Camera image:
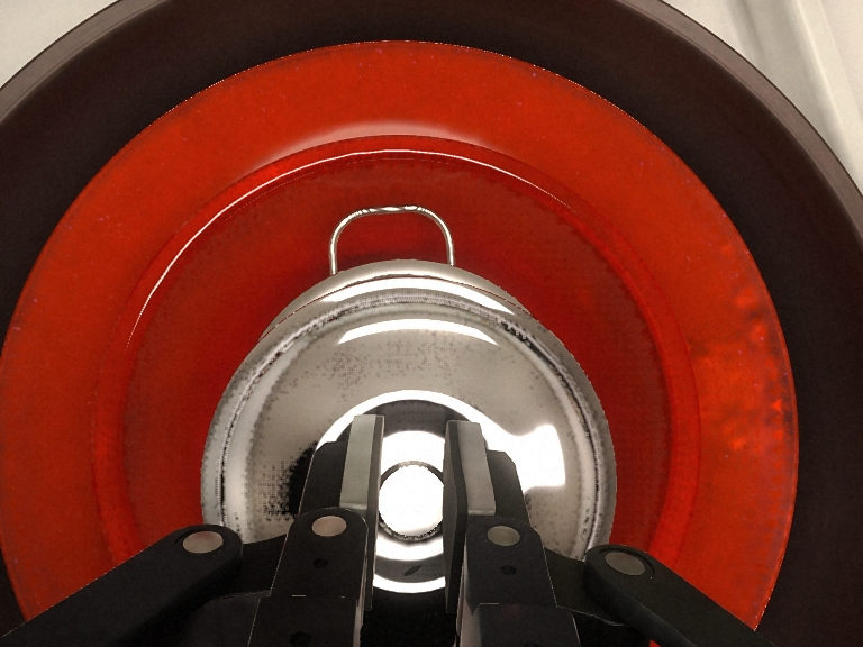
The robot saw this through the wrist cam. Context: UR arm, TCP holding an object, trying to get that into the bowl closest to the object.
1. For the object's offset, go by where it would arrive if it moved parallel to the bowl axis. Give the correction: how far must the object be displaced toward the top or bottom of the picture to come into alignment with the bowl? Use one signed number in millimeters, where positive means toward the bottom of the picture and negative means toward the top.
-12.4 mm

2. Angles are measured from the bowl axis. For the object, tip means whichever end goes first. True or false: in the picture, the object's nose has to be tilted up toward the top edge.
False

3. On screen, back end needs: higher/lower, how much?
Higher, 7°

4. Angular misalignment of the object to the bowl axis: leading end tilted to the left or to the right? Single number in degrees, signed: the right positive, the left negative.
0

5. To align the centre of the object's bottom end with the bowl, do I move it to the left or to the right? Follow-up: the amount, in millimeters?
left, 1.5 mm

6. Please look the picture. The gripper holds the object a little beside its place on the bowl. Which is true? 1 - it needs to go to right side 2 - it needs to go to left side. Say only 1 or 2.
2

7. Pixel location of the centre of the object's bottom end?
[411, 483]

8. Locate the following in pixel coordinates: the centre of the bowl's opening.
[403, 428]

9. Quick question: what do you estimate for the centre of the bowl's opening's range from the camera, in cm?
20.2 cm

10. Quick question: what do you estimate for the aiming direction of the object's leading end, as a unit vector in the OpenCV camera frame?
[-0.05, 0.01, 1.00]

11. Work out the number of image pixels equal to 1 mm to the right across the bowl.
3.8

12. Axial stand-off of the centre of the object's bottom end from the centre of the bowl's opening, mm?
Can't tell exactly from nearly end-on: probably 8 to 29 mm. A look from the side would help.

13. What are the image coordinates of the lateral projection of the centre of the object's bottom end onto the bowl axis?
[404, 430]

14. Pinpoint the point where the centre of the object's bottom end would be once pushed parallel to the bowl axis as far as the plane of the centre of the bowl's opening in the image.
[408, 476]
